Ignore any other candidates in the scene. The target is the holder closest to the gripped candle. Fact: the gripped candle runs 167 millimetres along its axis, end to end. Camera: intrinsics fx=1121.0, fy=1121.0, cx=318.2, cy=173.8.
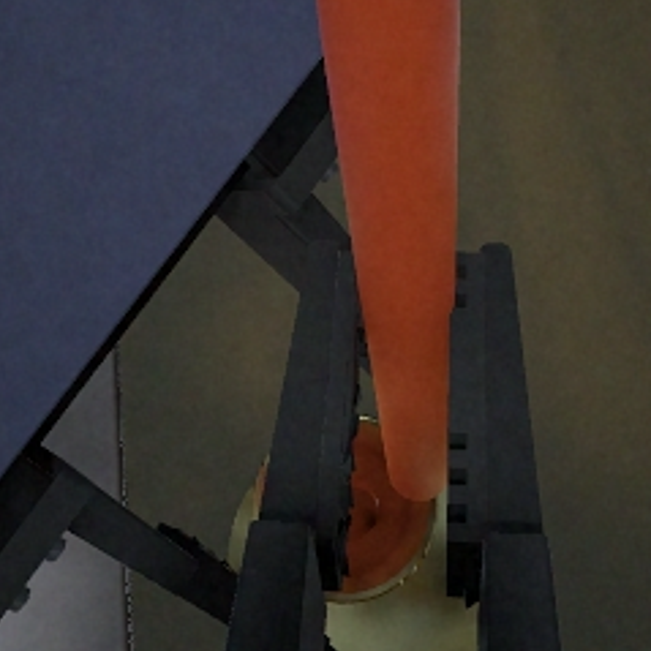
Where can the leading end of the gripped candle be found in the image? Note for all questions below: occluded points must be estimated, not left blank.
(419, 470)
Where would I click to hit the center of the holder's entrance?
(344, 503)
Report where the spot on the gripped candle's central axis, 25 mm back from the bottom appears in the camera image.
(416, 435)
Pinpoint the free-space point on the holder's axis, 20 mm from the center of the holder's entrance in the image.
(335, 480)
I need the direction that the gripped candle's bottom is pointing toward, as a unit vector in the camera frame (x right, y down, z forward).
[0.09, 0.47, 0.88]
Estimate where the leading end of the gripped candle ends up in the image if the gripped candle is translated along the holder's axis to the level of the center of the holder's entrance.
(419, 473)
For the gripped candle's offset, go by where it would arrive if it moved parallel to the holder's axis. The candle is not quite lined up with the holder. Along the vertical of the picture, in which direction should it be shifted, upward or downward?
Downward
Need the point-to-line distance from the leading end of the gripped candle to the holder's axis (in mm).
15.2
